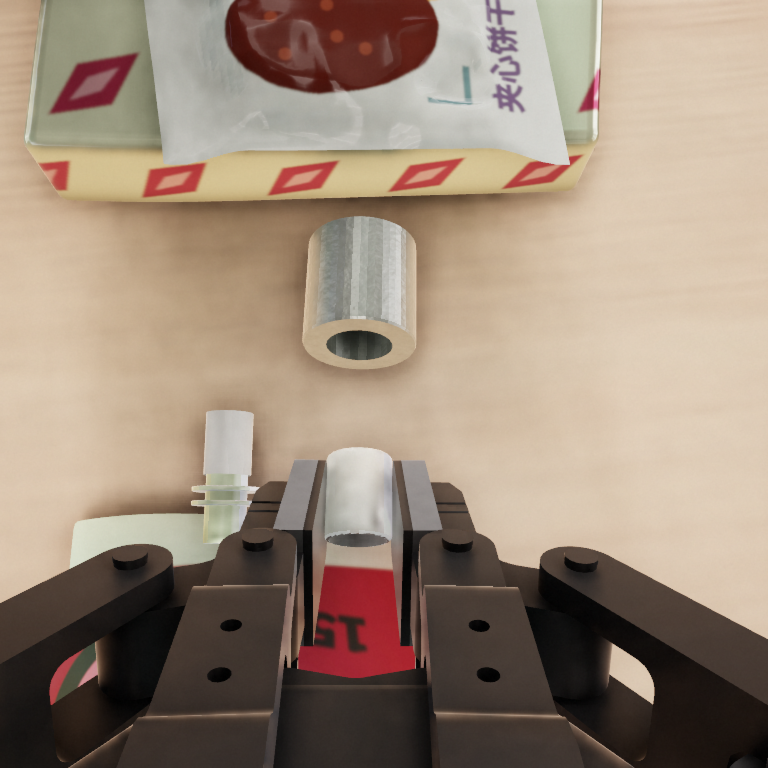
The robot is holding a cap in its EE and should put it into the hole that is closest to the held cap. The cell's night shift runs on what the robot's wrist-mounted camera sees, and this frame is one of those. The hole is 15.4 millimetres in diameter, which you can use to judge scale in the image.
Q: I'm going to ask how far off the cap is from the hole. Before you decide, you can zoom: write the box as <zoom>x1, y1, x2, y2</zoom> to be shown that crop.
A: <zoom>160, 280, 460, 580</zoom>
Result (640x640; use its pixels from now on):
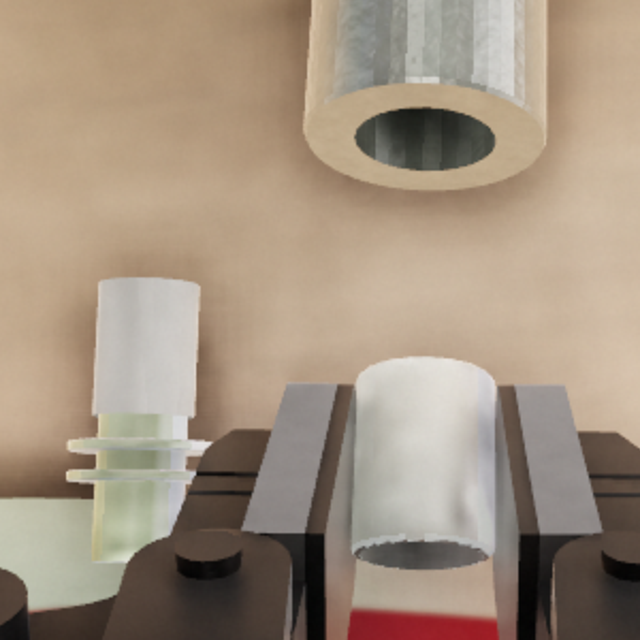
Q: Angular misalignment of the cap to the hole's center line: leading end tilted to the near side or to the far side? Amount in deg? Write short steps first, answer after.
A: If it were straight, the cap would be seen about 72° from end-on
It's seen about 71° from end-on
Its rear end leans 72 - 71 = 1° to the near side, so its leading end points to the far side
Answer: far side, 1°
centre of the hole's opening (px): (425, 140)
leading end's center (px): (425, 377)
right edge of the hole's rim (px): (496, 142)
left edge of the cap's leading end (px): (355, 376)
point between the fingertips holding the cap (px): (425, 502)
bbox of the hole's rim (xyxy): [354, 107, 496, 171]
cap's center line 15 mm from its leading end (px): (422, 520)
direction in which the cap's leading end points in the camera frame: [0.01, -0.91, 0.42]
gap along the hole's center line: 26.6 mm
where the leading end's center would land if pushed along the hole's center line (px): (432, 148)
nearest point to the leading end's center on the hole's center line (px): (417, 371)
